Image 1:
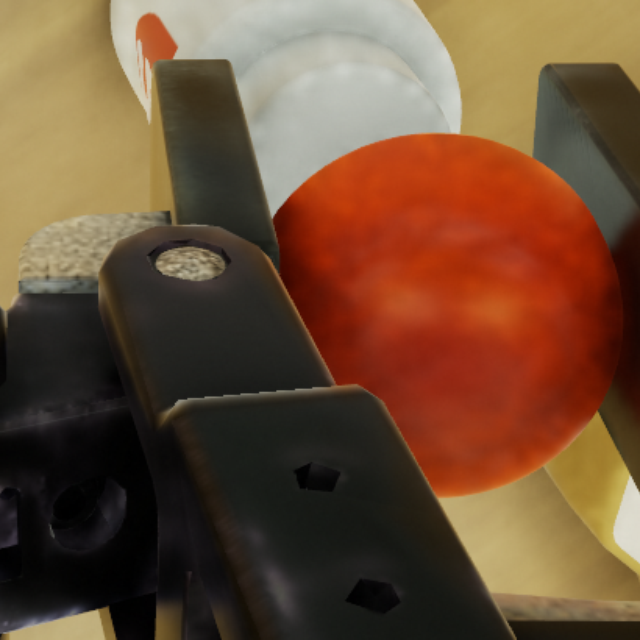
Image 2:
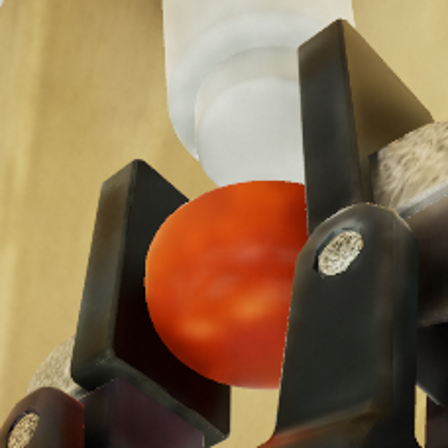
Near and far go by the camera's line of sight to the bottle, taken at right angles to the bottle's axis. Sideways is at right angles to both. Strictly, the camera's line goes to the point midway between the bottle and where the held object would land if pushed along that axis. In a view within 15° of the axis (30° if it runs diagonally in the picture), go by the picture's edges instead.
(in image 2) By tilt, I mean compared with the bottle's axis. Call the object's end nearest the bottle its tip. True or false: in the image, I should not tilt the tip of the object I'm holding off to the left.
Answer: False

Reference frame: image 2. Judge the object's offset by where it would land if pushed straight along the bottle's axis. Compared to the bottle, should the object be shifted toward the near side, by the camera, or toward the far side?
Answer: Toward the far side, 1 mm.

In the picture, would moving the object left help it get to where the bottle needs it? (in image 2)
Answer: No

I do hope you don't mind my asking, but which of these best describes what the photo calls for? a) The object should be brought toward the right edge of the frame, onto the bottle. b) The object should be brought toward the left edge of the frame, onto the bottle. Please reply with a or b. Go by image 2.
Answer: a

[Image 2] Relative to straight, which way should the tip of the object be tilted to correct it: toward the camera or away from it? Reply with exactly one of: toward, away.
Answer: away
